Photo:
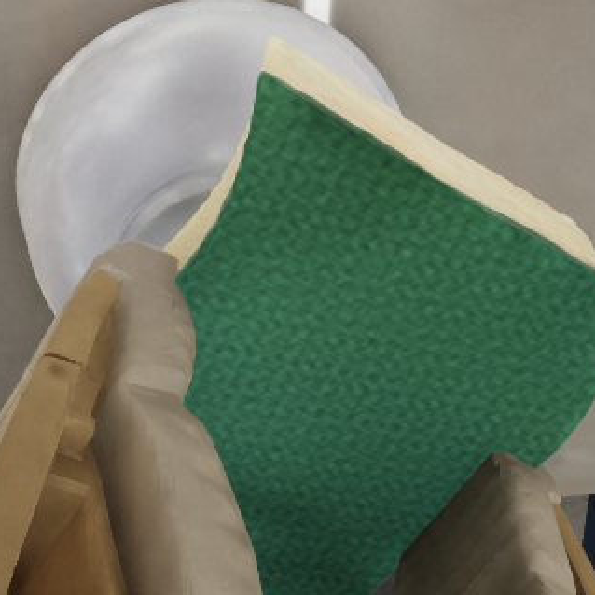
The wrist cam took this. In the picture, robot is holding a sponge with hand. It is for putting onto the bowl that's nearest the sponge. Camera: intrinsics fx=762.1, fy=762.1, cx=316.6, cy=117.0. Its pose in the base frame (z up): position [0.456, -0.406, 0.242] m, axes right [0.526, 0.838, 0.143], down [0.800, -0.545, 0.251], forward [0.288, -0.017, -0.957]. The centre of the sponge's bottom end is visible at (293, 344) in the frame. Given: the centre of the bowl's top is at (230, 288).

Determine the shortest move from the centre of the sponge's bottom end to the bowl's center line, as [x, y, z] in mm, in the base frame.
[-4.2, -11.5, 0.0]
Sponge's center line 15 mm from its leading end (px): (291, 393)
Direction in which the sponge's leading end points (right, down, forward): [0.00, -0.33, 0.94]
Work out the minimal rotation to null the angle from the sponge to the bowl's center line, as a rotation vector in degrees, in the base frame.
[-10, 0, 0]
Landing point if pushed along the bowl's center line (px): (278, 276)
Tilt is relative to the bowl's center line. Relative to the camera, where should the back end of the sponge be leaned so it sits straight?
Toward the camera
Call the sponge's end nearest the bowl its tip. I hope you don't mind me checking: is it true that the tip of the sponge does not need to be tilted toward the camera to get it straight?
Yes
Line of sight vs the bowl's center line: 27 degrees
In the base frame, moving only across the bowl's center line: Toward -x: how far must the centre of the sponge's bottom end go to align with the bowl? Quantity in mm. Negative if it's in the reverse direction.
4.2
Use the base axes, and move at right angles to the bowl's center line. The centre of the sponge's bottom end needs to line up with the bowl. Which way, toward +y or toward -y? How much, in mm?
11.5 mm -y
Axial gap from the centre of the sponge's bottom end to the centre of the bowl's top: 31.3 mm
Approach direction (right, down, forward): [-0.14, -0.25, 0.96]
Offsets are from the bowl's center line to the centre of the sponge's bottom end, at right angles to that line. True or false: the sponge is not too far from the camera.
True
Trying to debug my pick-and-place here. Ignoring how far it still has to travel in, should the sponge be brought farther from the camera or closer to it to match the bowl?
Farther
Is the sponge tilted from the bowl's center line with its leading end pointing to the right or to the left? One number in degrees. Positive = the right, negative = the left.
9
